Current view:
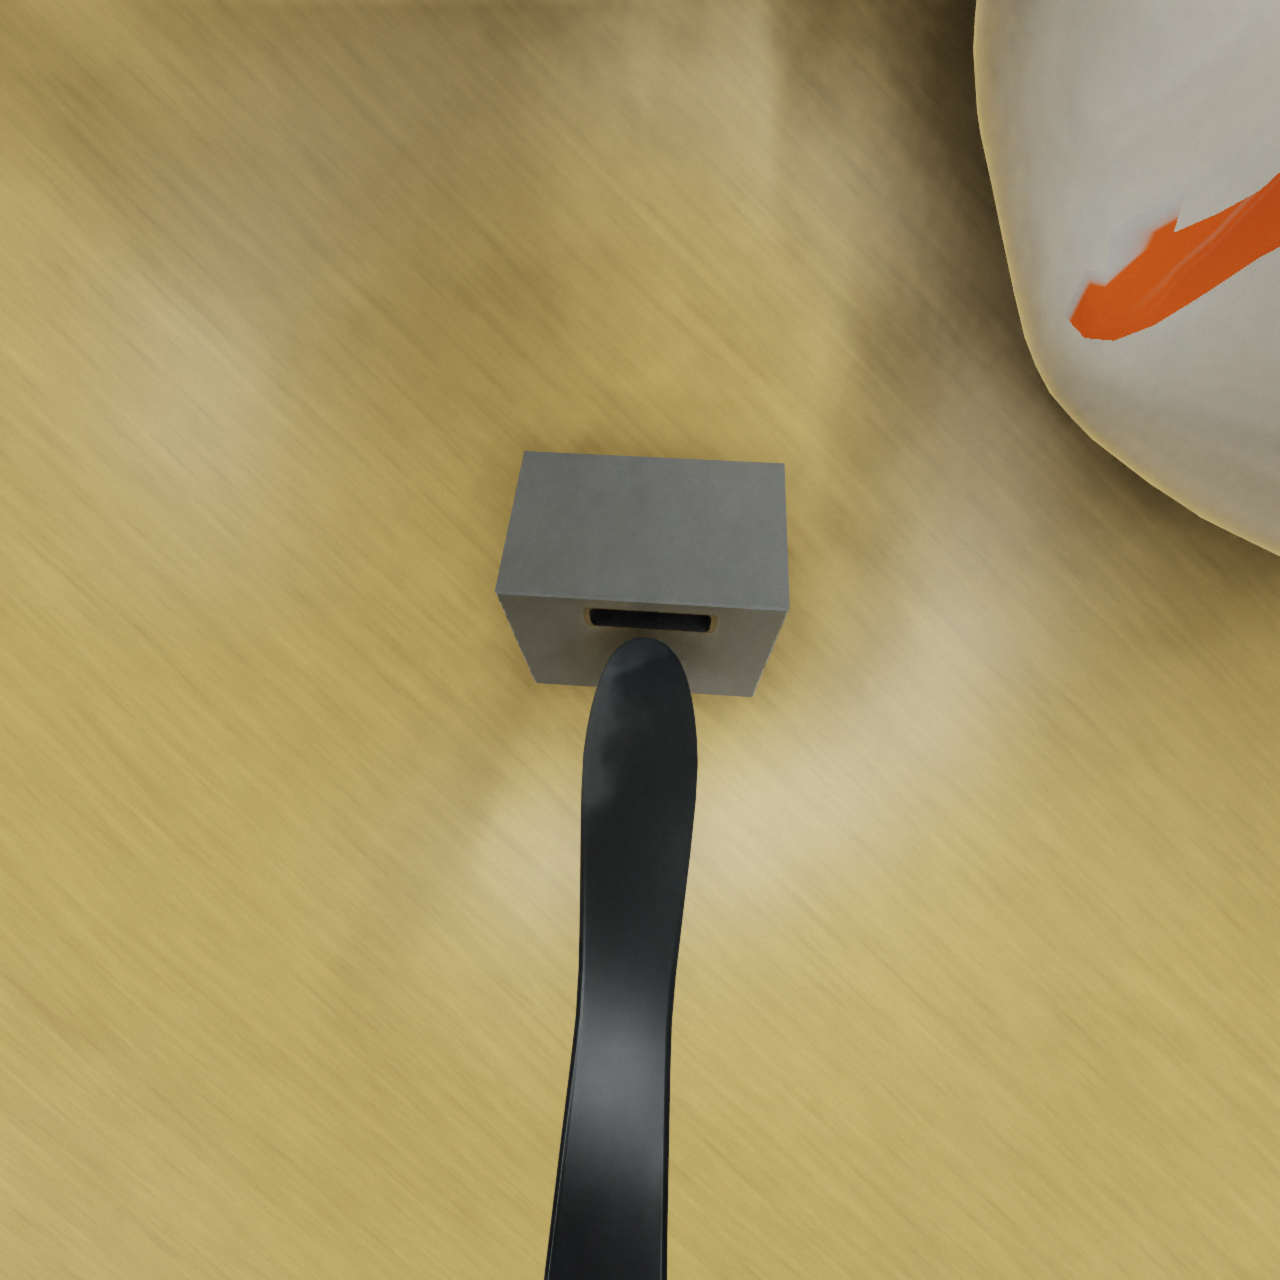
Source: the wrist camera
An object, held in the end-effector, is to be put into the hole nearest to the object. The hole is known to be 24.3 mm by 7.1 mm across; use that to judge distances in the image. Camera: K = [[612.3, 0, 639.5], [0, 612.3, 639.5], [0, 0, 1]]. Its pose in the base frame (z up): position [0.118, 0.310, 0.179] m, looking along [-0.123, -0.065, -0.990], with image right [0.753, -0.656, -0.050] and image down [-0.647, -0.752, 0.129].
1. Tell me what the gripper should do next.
Swing the object's rear end 7° further from the camera, pivoting on its leading end. Twist it 7° anticlockwise, as seen from its rear end. Then push it straight in.
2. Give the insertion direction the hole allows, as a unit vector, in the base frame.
[0.58, 0.59, -0.56]
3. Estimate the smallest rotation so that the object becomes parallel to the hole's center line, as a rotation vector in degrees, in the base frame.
[5, -5, -1]
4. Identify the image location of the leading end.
[647, 639]
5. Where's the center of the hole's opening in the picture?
[650, 620]
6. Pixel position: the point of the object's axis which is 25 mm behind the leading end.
[639, 759]
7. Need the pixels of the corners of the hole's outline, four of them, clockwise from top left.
[588, 608], [712, 615], [709, 632], [591, 625]
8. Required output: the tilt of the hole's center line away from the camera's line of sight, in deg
62
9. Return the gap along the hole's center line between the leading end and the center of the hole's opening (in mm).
4.5
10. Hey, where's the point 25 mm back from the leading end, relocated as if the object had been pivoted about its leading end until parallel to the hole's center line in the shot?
[637, 764]
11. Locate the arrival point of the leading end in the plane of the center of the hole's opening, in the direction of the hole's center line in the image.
[648, 619]
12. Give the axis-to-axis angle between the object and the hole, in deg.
7
